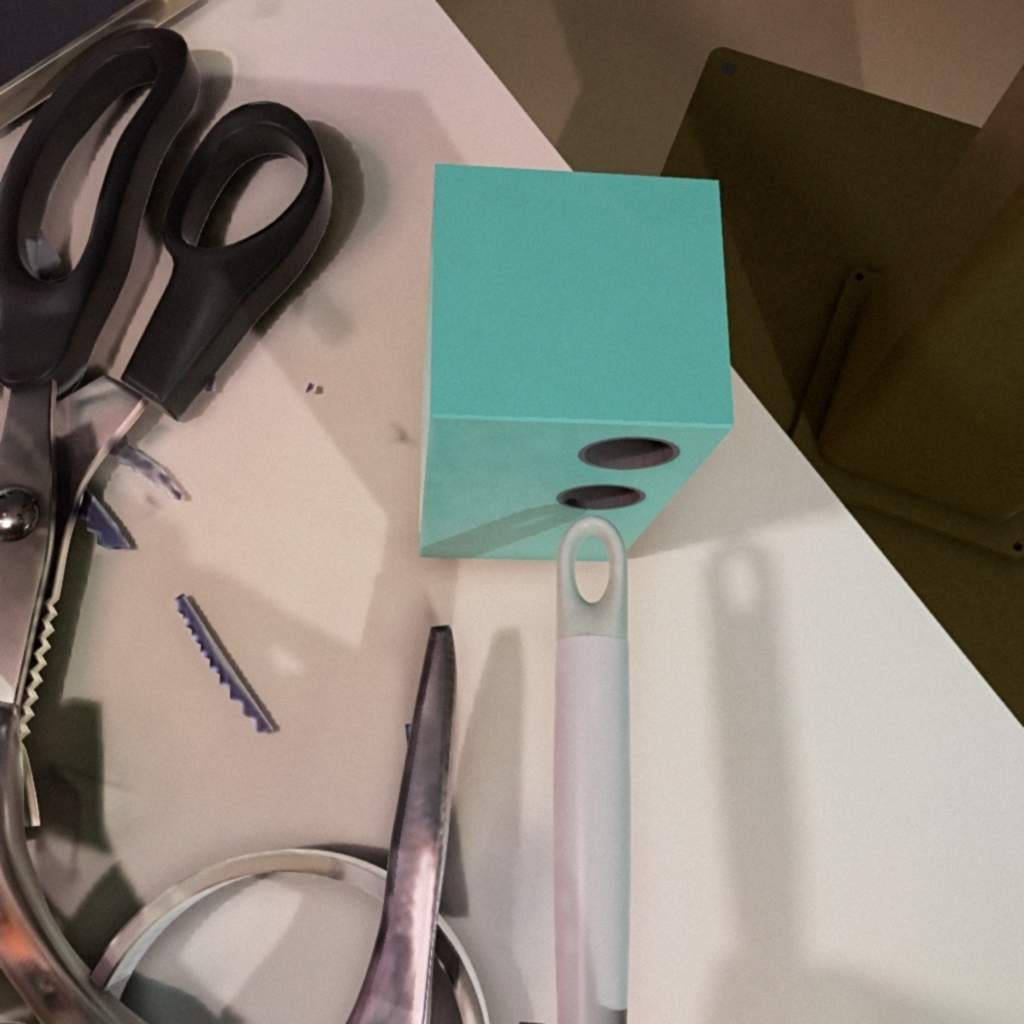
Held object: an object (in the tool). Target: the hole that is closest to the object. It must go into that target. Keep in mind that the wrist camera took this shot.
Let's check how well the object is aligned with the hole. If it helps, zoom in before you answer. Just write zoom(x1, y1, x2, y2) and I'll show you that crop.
zoom(430, 400, 780, 750)
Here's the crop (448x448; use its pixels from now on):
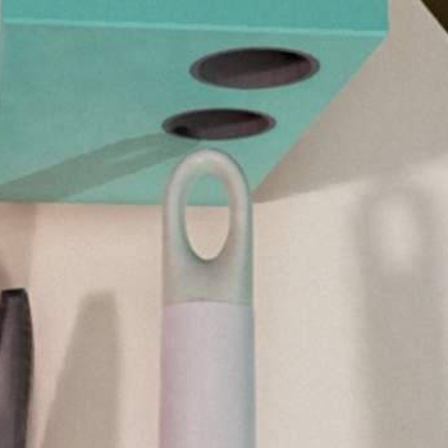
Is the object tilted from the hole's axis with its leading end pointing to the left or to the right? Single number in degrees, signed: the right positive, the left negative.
1
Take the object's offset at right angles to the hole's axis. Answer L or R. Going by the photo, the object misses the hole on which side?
L
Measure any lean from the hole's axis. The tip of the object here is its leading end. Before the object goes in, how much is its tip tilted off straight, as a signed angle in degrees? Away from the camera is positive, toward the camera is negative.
+4°
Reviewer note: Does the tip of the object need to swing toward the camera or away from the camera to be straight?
The tip needs to swing 4° toward the camera.
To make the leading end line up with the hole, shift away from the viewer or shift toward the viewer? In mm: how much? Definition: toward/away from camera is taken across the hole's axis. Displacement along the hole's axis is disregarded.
0 mm
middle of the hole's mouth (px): (218, 124)
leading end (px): (207, 149)
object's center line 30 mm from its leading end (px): (207, 347)
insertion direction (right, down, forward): [0.00, -0.96, 0.27]
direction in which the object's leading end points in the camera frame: [0.02, -0.94, 0.33]
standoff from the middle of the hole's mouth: 4 mm
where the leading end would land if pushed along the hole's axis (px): (206, 125)
